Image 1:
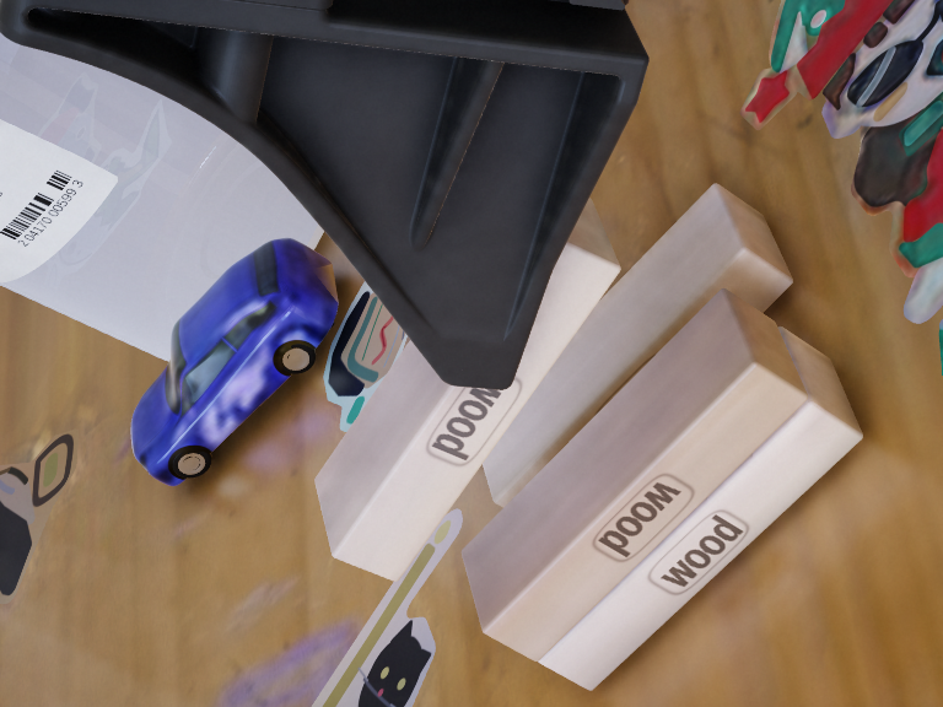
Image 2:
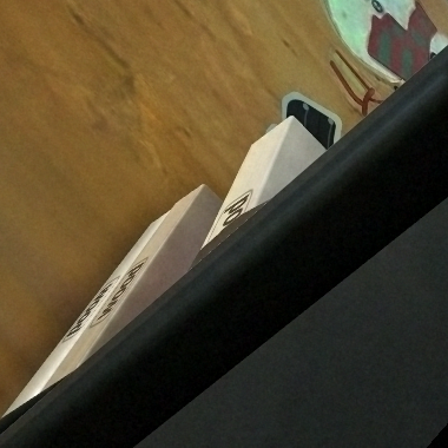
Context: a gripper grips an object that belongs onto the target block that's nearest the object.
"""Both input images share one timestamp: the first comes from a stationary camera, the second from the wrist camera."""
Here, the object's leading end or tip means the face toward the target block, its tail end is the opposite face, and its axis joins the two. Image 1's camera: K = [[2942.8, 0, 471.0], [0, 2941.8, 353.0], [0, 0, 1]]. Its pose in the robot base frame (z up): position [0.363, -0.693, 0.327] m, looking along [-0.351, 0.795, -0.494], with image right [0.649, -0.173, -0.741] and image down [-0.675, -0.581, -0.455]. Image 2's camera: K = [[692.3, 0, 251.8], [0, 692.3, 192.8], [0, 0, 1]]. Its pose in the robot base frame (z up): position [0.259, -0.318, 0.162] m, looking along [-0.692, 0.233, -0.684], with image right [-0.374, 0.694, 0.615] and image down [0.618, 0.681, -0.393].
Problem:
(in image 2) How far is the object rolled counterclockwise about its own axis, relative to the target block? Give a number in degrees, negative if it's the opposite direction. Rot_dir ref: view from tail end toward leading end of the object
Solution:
2
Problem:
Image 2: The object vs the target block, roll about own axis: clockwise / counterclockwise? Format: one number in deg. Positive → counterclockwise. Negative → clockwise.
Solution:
2
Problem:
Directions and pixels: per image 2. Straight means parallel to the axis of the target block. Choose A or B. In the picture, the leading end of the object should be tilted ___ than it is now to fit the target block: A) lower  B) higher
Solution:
B
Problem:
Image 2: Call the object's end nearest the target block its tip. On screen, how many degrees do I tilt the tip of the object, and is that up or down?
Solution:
3°, up
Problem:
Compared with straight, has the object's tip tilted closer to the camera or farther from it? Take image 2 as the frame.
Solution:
Closer to the camera.
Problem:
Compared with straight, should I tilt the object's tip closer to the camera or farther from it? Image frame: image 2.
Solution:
Farther from the camera.
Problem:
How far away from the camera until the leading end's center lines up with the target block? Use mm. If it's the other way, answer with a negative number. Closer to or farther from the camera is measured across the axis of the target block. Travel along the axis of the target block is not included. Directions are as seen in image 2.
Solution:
0.3
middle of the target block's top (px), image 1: (600, 460)
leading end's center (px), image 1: (494, 393)
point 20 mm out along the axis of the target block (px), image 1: (522, 412)
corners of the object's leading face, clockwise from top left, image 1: (593, 197), (623, 269), (397, 584), (377, 505)
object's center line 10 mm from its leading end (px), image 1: (448, 373)
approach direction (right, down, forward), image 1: [0.74, 0.46, 0.49]
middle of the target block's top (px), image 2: (173, 316)
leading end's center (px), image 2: (244, 282)
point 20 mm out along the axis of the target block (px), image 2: (224, 291)
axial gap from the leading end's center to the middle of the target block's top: 27.0 mm
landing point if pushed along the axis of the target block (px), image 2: (173, 318)
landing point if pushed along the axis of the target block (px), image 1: (602, 458)
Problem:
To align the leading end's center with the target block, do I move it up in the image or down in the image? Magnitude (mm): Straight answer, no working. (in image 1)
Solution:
down, 0.4 mm
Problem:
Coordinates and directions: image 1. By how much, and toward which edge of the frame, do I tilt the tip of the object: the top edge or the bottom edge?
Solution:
7° toward the bottom edge
